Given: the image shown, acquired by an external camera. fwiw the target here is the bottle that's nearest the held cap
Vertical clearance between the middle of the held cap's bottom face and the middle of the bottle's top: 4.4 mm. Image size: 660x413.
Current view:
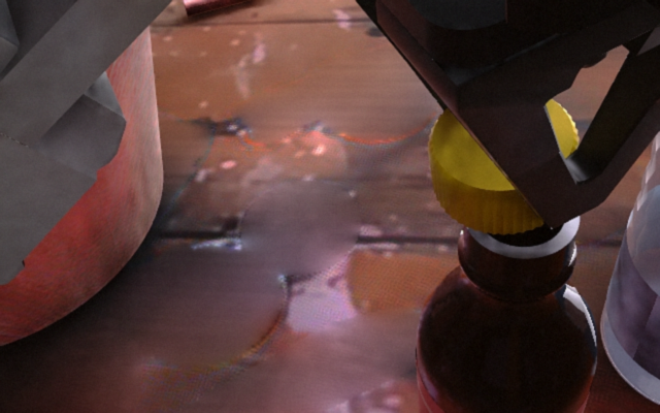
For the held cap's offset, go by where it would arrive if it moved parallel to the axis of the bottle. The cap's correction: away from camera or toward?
Toward the camera.
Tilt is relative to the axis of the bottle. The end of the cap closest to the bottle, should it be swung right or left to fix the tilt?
It should be swung left.
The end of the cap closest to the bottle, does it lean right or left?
It leans right.
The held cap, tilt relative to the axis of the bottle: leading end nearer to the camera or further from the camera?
further
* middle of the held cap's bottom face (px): (502, 177)
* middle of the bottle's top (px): (520, 212)
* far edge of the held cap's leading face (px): (508, 125)
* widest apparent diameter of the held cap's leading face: 143 px
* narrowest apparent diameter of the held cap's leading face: 109 px
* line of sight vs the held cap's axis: 38 degrees
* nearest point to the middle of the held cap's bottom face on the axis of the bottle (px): (522, 199)
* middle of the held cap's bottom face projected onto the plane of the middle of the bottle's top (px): (501, 190)
